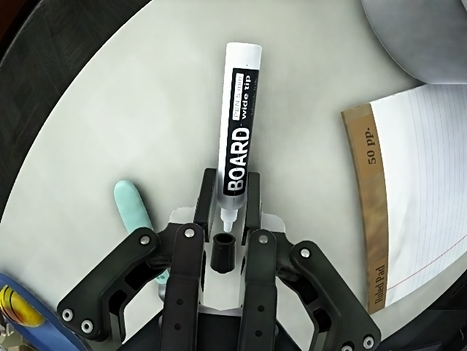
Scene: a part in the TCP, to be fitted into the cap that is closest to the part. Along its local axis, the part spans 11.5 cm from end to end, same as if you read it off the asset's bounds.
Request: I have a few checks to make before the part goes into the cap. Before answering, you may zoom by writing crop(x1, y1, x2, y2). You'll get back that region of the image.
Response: crop(170, 190, 270, 290)
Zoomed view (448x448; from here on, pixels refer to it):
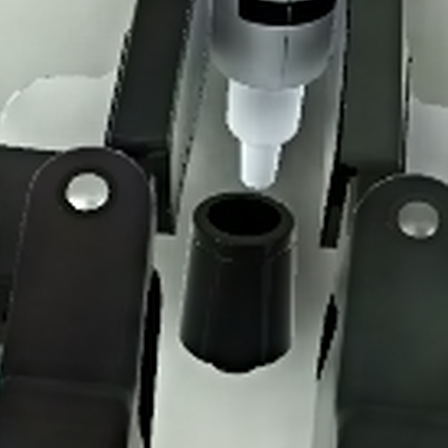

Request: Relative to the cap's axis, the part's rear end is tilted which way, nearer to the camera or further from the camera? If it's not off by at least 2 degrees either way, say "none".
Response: Nearer

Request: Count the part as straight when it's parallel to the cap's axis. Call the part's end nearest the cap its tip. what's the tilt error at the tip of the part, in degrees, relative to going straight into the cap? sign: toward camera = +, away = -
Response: -13.0°

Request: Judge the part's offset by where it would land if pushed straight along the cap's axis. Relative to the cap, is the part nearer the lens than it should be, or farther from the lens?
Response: Farther

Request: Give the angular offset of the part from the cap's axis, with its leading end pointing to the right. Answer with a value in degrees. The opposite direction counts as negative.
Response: -0.6
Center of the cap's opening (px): (244, 216)
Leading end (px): (257, 181)
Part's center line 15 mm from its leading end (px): (264, 106)
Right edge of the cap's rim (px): (280, 219)
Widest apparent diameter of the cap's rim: 73 px
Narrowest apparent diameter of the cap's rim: 38 px
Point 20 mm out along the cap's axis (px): (252, 96)
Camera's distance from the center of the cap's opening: 15.1 cm
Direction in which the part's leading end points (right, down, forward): [-0.08, 0.87, 0.48]
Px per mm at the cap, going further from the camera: 3.5
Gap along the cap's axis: 0.0029 m
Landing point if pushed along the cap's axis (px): (256, 197)
